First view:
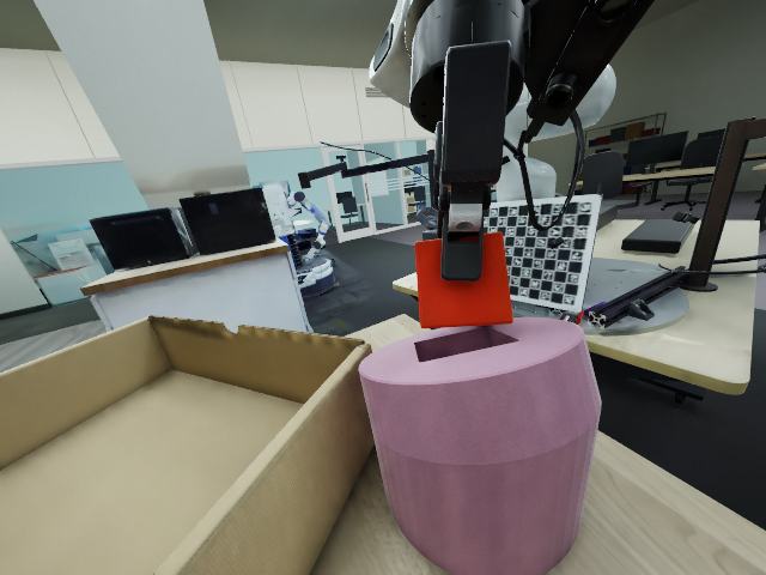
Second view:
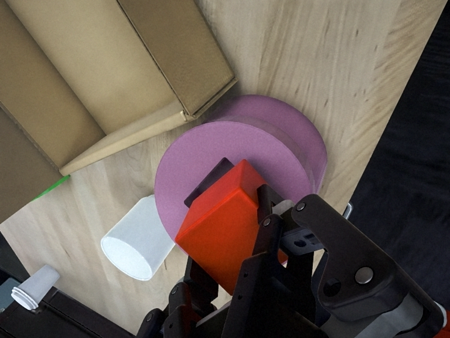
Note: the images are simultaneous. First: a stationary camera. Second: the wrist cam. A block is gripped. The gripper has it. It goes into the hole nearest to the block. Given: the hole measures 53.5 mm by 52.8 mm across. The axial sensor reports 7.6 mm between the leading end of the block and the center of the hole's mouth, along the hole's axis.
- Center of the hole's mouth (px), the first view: x=458, y=341
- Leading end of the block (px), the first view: x=461, y=324
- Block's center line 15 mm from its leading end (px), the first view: x=459, y=302
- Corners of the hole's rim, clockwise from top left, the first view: x=413, y=342, x=486, y=326, x=520, y=340, x=418, y=362
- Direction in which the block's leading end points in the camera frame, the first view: [0.07, 0.99, -0.12]
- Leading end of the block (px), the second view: x=241, y=205
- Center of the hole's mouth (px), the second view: x=227, y=204
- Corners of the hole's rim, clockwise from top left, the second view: x=224, y=156, x=277, y=206, x=230, y=248, x=182, y=202
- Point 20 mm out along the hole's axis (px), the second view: x=219, y=215
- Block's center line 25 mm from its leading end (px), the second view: x=239, y=222
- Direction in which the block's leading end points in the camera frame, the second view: [0.11, -0.32, 0.94]
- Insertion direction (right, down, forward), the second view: [0.29, -0.29, 0.91]
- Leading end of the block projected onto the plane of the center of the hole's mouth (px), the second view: x=243, y=201
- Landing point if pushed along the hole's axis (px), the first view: x=464, y=336

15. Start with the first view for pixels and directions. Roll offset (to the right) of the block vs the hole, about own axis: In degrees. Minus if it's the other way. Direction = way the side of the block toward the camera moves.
-7

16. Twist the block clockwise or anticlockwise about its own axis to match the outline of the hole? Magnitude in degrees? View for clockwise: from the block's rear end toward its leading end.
7 degrees anticlockwise

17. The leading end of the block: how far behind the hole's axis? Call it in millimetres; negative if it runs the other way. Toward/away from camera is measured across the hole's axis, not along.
12

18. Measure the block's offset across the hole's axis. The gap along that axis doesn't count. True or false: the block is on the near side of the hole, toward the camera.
False

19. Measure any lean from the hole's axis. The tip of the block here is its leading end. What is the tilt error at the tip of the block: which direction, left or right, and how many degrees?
Left, 8°

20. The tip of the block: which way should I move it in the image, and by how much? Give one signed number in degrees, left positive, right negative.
-8°

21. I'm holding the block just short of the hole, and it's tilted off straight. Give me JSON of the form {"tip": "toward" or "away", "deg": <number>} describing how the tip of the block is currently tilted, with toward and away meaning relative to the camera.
{"tip": "toward", "deg": 7}

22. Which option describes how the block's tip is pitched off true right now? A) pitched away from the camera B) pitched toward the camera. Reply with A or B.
B
